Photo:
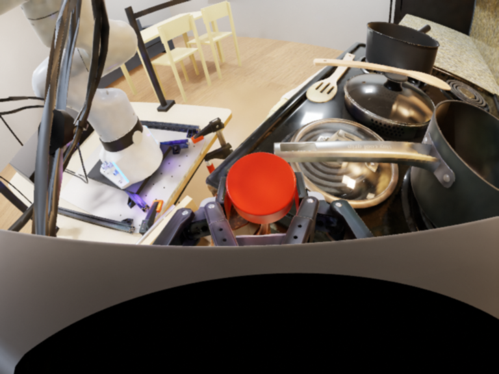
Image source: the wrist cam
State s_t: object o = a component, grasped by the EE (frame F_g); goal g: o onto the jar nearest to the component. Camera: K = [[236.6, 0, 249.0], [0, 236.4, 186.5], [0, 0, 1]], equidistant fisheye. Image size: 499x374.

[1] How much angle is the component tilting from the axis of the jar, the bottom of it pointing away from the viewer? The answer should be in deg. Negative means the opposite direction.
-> 16
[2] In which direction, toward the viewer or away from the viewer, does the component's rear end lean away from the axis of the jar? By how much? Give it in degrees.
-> Toward, 16°
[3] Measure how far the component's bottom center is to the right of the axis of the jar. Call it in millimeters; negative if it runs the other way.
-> 31
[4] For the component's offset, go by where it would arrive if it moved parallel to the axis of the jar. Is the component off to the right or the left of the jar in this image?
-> The right
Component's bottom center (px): x=262, y=194
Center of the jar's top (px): x=231, y=207
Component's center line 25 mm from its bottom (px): x=261, y=183
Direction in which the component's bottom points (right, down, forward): [0.11, 0.37, 0.92]
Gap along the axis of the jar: 13 mm
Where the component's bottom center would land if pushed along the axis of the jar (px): x=264, y=202
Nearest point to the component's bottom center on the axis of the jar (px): x=228, y=199
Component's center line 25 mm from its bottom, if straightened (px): x=259, y=176
